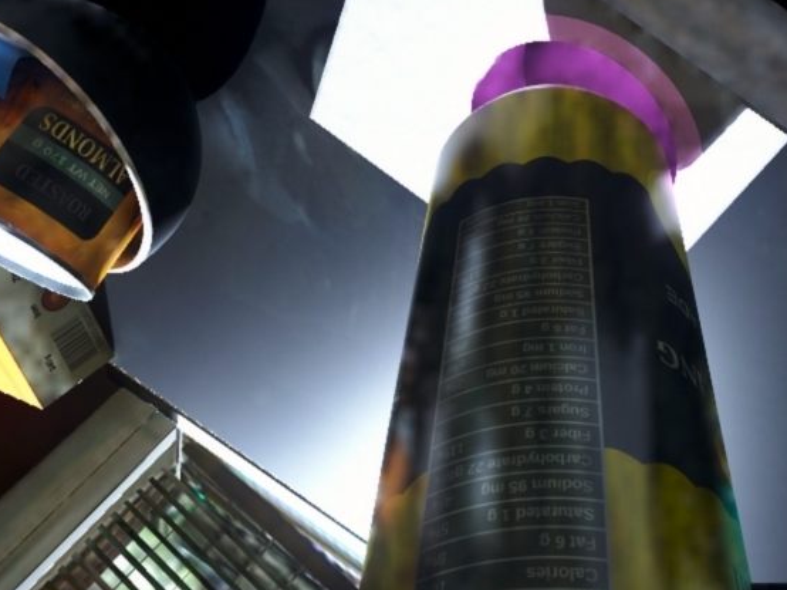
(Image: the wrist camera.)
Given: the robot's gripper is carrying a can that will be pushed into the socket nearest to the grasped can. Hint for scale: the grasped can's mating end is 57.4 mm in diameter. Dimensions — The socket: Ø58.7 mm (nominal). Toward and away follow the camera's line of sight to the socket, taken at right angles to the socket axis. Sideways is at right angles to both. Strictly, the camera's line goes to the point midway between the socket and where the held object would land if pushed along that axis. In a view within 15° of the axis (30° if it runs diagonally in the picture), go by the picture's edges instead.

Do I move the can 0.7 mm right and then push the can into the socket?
Not yet. That move goes the wrong way. Swing the can's tail end 21° left and 15° away from the camera, pivoting on its leading end. Shift the can 0.7 mm left. Then slide it straight in.
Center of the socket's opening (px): x=568, y=144
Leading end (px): x=551, y=169
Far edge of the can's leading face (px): x=506, y=238
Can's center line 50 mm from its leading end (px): x=553, y=308
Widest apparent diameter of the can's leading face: 201 px
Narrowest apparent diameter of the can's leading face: 165 px
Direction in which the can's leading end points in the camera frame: [0.02, -0.59, 0.81]
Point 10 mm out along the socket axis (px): x=552, y=164
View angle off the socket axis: 41°
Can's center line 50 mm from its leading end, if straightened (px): x=449, y=295
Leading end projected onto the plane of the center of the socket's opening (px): x=571, y=145
